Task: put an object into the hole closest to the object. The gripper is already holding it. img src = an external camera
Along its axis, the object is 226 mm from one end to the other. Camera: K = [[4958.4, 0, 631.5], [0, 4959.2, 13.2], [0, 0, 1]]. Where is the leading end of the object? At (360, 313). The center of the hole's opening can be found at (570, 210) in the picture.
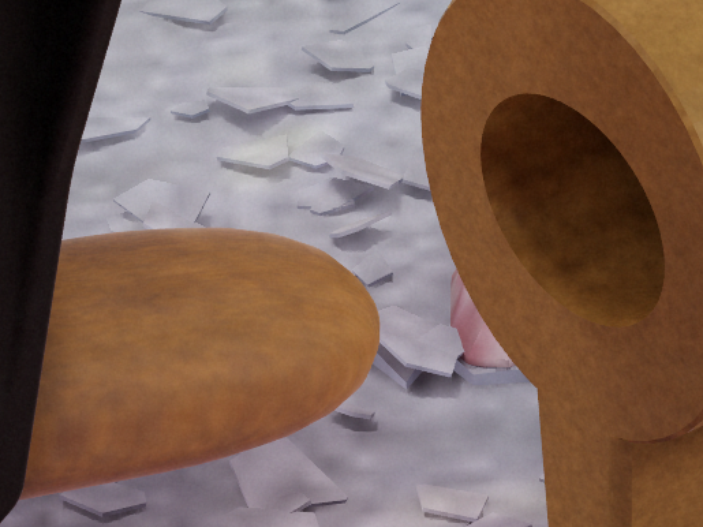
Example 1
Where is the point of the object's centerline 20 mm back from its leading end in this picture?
(205, 340)
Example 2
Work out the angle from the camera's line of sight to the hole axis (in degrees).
57°
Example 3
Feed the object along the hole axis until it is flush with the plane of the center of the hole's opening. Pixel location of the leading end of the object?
(561, 229)
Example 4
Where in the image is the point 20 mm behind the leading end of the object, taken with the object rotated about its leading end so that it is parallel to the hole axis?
(205, 379)
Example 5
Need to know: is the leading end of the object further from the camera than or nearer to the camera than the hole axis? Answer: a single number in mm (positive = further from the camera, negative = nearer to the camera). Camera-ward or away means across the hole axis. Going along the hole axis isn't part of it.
3.2
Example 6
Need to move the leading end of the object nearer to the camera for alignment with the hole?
yes
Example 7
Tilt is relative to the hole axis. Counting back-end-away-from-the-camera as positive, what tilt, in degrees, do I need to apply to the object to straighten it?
7 degrees
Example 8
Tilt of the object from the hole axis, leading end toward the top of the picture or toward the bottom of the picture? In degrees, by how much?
down, 10°
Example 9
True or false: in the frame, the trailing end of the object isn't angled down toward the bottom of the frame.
True
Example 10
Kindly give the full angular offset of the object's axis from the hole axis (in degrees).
12°
